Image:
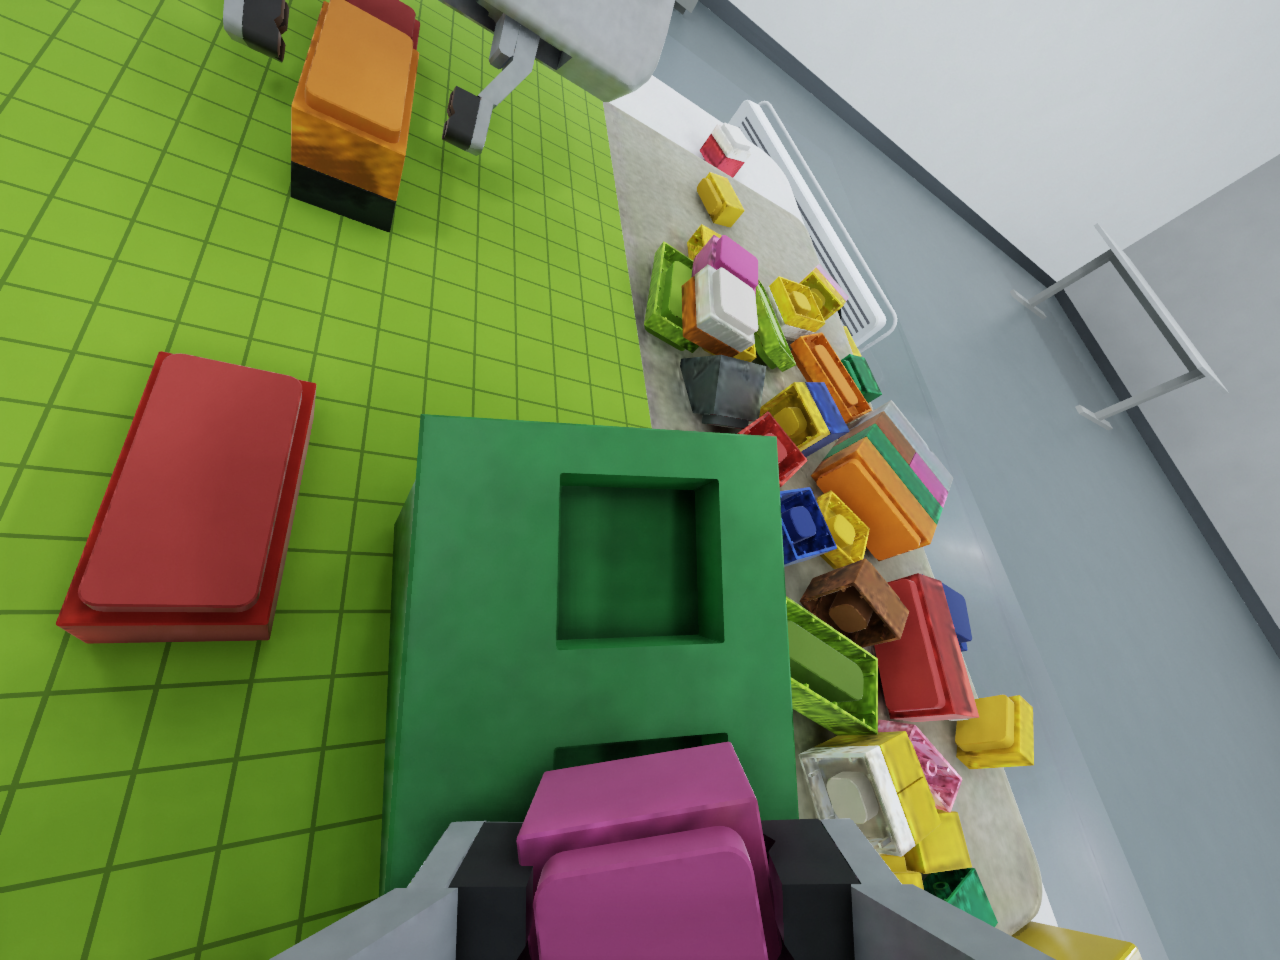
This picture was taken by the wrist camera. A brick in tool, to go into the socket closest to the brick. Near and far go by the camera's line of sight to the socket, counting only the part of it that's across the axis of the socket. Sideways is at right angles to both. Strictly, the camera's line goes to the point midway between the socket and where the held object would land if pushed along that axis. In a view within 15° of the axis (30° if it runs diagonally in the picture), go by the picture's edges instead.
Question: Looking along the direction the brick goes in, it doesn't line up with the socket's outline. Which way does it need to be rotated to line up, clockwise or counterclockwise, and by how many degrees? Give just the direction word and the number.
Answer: clockwise 9
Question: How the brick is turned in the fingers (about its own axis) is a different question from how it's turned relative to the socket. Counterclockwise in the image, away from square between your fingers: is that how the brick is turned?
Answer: Yes
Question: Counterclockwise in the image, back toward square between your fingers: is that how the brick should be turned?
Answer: No
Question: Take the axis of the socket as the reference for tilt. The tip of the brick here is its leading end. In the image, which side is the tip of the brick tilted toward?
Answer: Right
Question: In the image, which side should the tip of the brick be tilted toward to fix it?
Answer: Left
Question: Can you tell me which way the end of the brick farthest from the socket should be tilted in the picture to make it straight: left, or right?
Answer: Right
